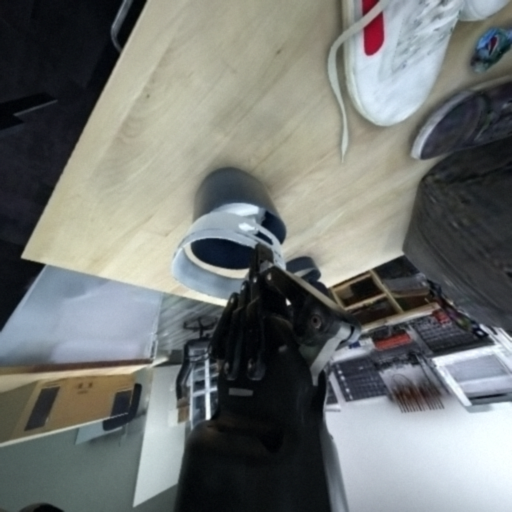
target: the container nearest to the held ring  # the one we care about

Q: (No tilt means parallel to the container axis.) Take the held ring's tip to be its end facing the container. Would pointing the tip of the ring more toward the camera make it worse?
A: No

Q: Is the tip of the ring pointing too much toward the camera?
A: No

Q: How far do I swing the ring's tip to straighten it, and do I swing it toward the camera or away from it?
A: 2.4°, toward the camera

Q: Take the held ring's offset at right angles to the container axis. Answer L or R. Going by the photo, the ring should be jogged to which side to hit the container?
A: R

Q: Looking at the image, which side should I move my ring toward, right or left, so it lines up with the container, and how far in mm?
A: Right, 13.6 mm

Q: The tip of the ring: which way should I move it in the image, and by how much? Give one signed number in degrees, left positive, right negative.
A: 13.4°
